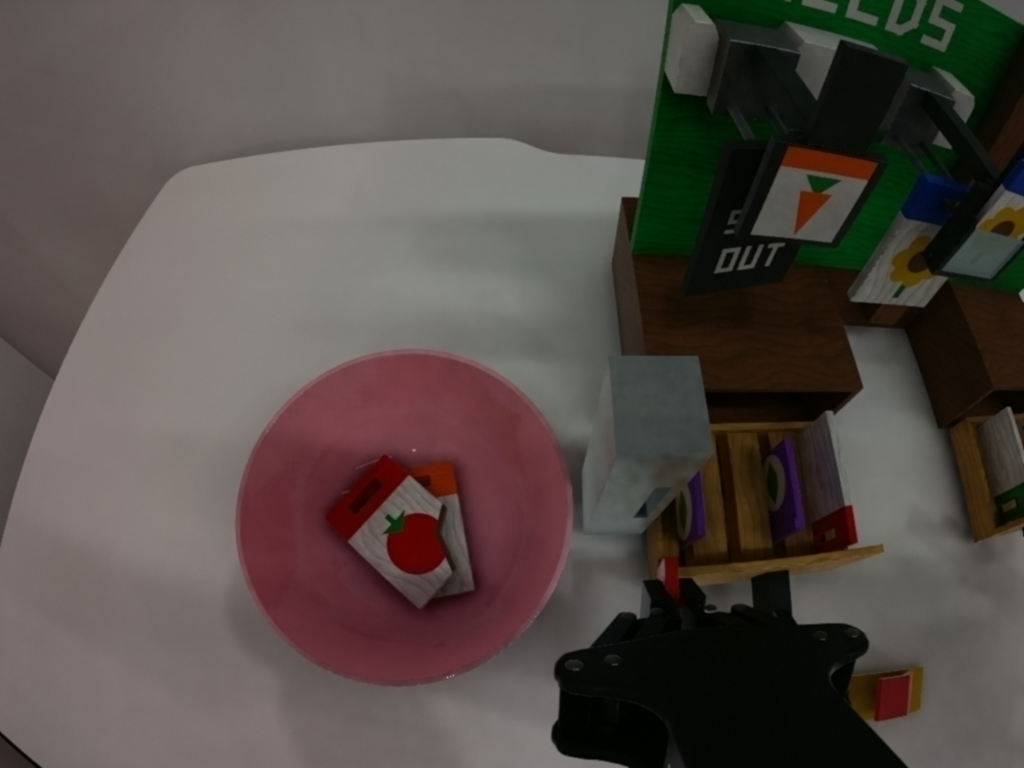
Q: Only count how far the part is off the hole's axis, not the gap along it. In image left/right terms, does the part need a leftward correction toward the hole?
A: Yes
